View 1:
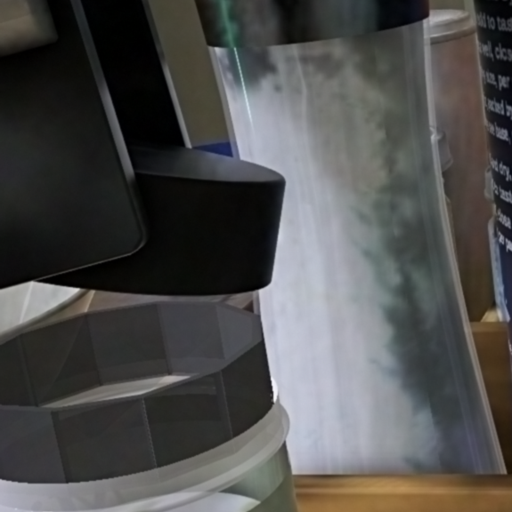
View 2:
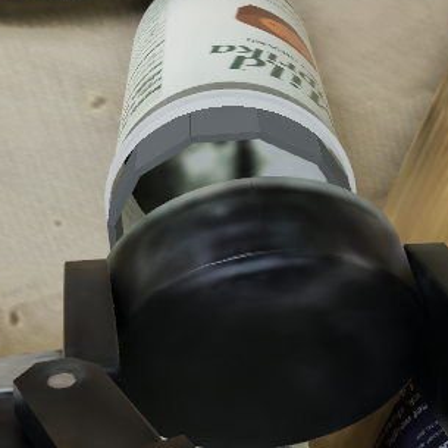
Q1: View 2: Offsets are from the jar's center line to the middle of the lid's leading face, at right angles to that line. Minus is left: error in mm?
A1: 2 mm

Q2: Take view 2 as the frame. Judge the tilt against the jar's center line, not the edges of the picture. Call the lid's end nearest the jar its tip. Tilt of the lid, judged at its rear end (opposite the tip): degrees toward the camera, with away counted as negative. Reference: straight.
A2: -17°

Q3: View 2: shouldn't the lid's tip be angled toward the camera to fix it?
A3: no

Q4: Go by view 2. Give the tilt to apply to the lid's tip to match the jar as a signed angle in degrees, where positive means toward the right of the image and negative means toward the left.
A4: +5°

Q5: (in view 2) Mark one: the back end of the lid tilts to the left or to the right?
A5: right

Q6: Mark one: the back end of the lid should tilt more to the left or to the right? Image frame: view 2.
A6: left
